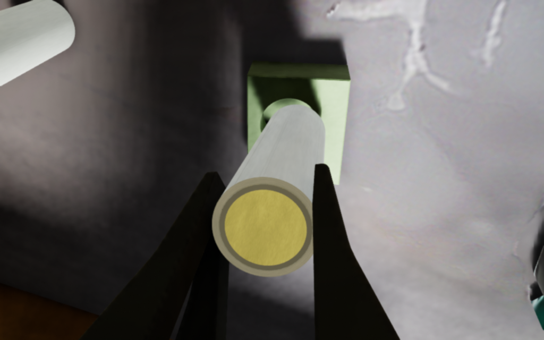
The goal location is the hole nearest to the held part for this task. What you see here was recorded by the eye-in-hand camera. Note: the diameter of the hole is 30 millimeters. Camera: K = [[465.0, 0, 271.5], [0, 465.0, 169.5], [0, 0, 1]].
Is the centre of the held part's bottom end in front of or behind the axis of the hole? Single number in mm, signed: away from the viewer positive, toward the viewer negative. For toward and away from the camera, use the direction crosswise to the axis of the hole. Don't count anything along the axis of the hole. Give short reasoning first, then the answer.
Leading end at (295,133), hole at (289,126)
Gap along the axis ≈ 10.9 mm
Pushed straight in, it lands at (296,125)
Its miss has a component of 2.0 px toward the viewer
Scale that way ≈ 1.8 px/mm
Offset = 2.0 / 1.8 = 1.1 mm
Answer: -1.1

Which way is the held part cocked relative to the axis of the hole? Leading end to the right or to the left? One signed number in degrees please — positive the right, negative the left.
3

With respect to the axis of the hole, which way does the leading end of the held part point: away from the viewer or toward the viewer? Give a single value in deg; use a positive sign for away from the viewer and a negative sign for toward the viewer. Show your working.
If it were straight, the held part would be seen about 25° from end-on
It's seen about 14° from end-on
Its rear end leans 25 - 14 = 11° toward the viewer, so its leading end points away from the viewer
Answer: 11

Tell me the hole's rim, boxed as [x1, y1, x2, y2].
[260, 98, 318, 152]

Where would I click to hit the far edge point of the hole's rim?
(286,152)

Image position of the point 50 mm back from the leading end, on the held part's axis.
(286,163)

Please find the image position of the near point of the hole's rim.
(292,98)

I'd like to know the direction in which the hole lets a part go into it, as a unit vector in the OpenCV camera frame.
[0.08, -0.49, 0.87]

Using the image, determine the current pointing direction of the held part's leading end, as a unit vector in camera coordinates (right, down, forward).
[0.12, -0.30, 0.95]

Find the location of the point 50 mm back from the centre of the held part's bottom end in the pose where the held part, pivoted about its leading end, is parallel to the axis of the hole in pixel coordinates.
(291,186)
